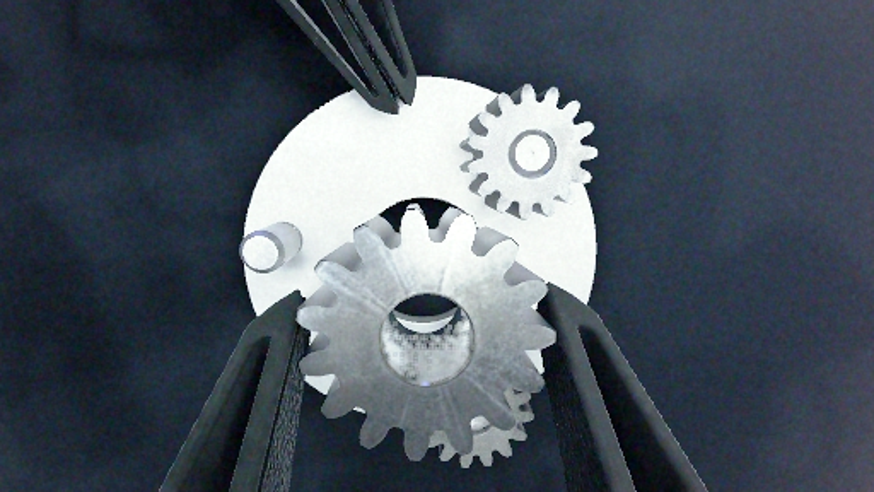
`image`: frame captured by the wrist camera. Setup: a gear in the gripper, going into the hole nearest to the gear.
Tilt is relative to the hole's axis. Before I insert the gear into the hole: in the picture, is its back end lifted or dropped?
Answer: Lifted
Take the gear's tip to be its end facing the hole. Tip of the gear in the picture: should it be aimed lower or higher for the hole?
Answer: higher
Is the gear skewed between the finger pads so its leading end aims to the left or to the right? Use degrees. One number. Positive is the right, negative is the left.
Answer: 0
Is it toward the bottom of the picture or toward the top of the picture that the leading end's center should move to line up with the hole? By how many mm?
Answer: Down, 7 mm
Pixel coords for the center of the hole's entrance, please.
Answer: (423, 262)
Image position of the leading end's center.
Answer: (424, 299)
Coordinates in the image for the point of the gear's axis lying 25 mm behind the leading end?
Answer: (426, 337)
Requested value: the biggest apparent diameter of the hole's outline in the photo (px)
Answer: 129 px
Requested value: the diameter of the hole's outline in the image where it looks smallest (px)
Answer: 125 px
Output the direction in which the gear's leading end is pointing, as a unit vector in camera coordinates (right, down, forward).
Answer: [-0.04, -0.12, 0.99]
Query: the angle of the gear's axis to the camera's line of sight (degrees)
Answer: 14°
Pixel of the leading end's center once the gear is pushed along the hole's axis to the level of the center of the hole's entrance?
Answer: (420, 243)
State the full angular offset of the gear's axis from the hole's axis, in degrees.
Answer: 4°
